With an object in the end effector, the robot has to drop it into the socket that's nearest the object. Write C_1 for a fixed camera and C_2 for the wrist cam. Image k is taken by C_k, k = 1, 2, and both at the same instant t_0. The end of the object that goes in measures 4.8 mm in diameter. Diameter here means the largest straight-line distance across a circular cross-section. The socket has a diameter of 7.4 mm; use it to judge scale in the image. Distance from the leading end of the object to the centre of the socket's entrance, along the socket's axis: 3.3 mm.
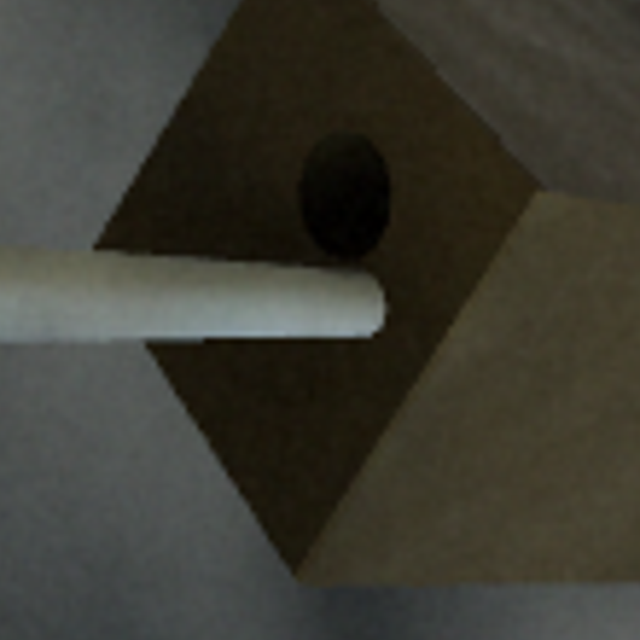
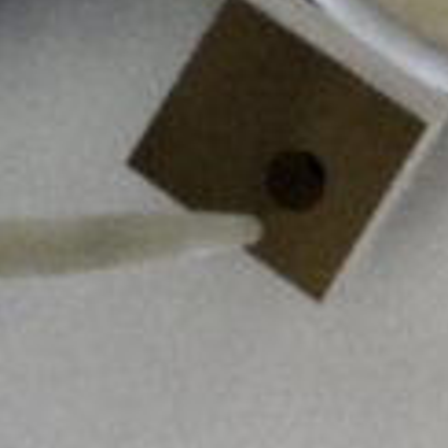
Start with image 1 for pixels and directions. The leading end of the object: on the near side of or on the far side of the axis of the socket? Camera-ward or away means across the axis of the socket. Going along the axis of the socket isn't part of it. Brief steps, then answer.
Leading end at (369, 303), socket at (344, 194)
Gap along the axis ≈ 3.3 mm
Pushed straight in, it lands at (406, 307)
Its miss has a component of 64.1 px to the near side
Scale that way ≈ 13.03 px/mm
Offset = 64.1 / 13.03 = 4.9 mm
Answer: Near side
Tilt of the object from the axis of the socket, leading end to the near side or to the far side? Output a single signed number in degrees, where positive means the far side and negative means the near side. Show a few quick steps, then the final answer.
If it were straight, the object would be seen about 40° from end-on
It's seen about 46° from end-on
Its tail end leans 46 - 40 = 6° to the far side, so its leading end points to the near side
Answer: -6
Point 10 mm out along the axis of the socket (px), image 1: (232, 178)
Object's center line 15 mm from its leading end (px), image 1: (169, 297)
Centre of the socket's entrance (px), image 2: (295, 180)
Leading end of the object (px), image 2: (249, 229)
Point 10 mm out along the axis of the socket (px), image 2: (283, 188)
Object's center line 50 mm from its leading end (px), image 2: (140, 238)
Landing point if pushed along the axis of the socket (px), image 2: (253, 226)
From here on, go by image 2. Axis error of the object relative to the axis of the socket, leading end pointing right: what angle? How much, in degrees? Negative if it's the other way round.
3
